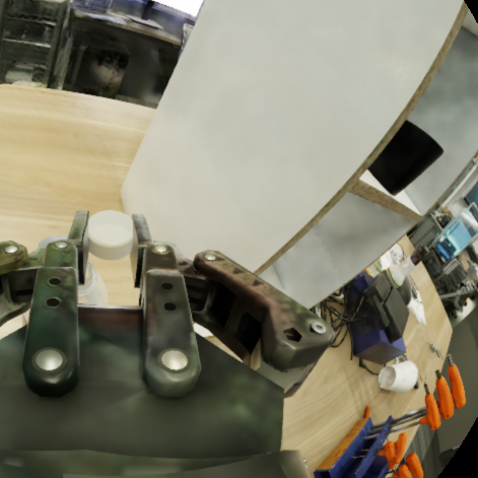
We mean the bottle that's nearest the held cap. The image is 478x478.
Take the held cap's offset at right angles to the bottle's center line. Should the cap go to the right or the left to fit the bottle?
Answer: It should go to the left.

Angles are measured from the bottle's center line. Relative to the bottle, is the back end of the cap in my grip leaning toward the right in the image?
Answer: No
